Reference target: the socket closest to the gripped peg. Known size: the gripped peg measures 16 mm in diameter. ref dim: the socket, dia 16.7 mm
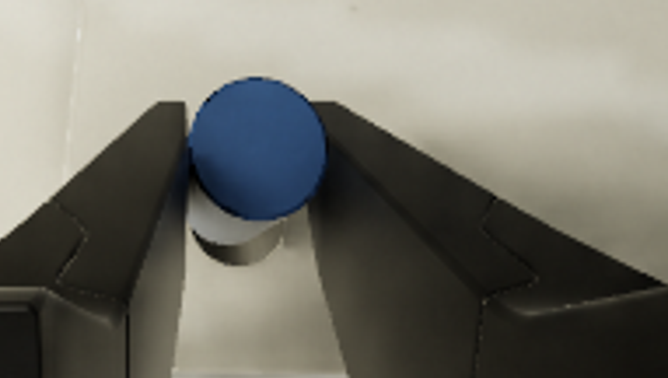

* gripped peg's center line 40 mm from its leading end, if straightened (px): (223, 118)
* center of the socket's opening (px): (238, 213)
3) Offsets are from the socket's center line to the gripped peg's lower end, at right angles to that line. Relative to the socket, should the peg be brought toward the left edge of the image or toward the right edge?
It should be brought toward the right edge.
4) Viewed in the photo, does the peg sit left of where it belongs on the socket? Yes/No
Yes
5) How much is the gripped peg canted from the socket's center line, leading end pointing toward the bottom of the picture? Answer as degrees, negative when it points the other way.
-7
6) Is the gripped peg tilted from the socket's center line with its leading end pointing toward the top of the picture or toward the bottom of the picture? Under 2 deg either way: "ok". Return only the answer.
up
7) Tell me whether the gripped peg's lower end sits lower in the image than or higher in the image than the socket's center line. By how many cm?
higher, 0.21 cm
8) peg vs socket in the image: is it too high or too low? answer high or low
high
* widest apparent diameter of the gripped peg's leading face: 100 px
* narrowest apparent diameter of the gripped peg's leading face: 95 px
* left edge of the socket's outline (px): (188, 213)
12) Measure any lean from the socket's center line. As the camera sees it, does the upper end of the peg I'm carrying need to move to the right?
No
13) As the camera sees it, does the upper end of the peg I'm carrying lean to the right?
Yes
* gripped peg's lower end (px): (227, 194)
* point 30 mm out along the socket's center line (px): (238, 166)
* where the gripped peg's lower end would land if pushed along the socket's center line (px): (227, 200)
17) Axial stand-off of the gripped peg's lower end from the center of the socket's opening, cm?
Unclear when looking along the axis: roughly 0.00 to 1.10 cm. A side view would help.
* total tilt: 8 deg
